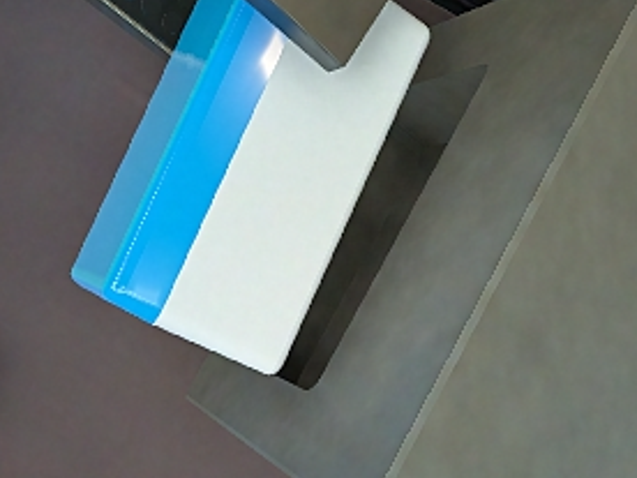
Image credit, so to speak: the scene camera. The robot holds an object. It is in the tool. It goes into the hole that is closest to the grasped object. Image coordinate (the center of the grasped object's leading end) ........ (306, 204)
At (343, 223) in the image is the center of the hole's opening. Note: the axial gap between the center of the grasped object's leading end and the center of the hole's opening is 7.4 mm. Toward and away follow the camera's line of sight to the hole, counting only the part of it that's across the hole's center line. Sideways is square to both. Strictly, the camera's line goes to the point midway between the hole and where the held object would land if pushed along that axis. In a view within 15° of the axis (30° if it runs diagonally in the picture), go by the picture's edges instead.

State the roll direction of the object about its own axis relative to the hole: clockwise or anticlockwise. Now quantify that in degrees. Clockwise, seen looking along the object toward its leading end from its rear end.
0°
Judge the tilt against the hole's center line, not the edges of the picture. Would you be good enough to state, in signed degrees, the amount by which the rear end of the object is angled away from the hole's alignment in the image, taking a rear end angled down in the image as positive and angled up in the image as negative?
+5°
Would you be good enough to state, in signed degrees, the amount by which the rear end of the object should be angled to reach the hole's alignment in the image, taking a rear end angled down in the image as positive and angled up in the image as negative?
-5°
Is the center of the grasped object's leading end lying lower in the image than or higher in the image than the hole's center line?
Lower
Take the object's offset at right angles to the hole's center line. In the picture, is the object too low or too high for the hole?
It's too low in the picture.
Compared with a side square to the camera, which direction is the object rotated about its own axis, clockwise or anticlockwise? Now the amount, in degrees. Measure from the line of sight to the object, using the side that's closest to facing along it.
Anticlockwise, 12°
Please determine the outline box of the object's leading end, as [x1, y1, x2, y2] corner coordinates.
[203, 26, 438, 380]
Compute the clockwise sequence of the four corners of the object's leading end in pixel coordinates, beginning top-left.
(326, 73), (438, 26), (279, 380), (203, 342)
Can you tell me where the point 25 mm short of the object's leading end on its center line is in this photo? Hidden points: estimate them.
(157, 121)
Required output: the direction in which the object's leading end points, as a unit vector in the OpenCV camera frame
[0.82, 0.39, 0.42]
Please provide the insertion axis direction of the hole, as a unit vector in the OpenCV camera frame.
[0.77, 0.47, 0.43]
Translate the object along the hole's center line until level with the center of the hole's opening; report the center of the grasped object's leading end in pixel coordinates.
(343, 230)
